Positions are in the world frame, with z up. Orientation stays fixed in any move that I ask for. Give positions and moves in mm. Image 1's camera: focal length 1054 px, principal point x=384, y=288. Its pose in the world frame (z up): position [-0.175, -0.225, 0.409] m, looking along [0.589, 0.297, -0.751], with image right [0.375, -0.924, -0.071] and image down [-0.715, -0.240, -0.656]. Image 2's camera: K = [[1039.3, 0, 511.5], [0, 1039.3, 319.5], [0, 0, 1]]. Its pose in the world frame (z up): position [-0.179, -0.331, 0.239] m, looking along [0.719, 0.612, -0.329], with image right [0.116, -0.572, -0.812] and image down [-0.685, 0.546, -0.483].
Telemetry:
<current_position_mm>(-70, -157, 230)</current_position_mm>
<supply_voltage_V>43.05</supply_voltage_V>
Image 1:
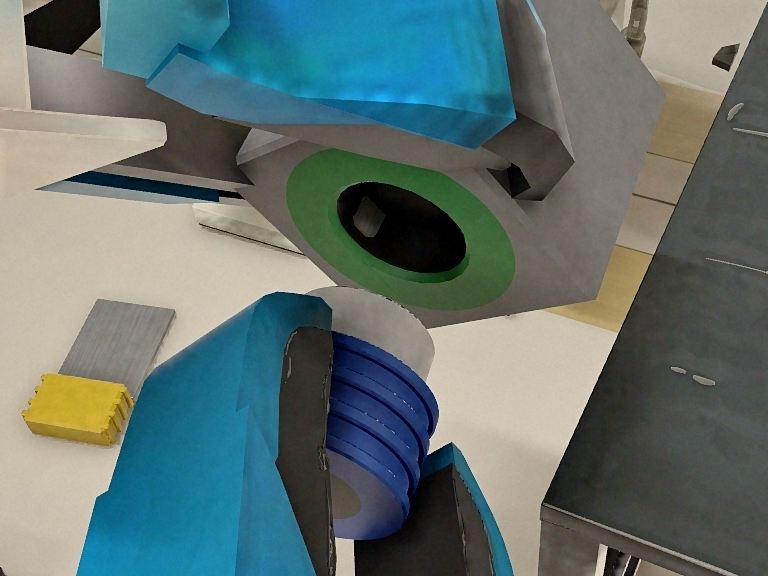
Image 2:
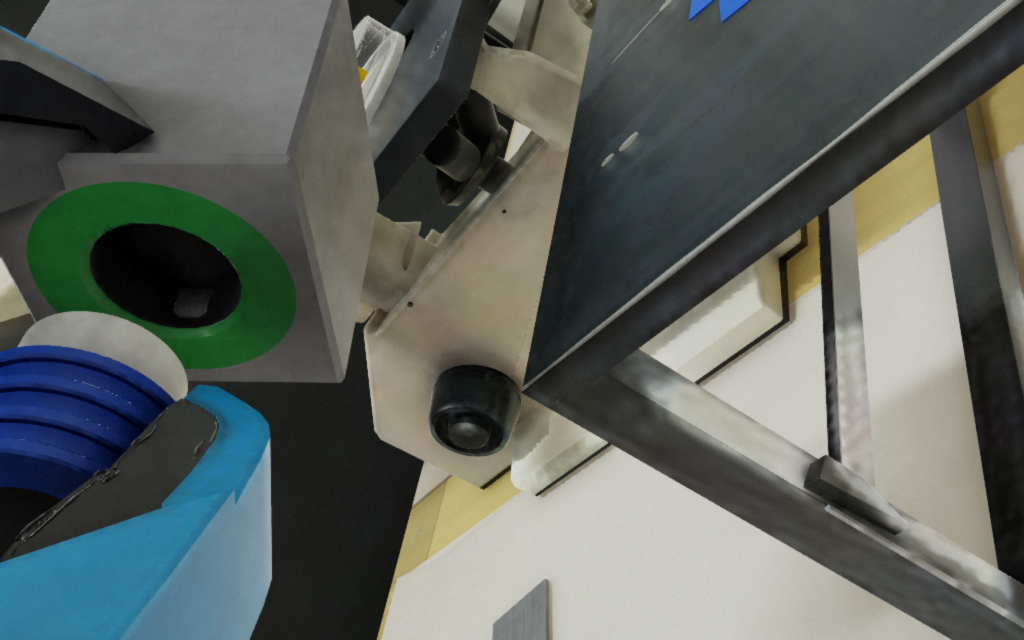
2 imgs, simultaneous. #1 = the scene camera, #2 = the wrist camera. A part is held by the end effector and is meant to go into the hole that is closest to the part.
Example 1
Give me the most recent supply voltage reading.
43.05 V
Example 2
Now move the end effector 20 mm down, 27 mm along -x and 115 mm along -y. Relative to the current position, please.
(-27, -115, -20)
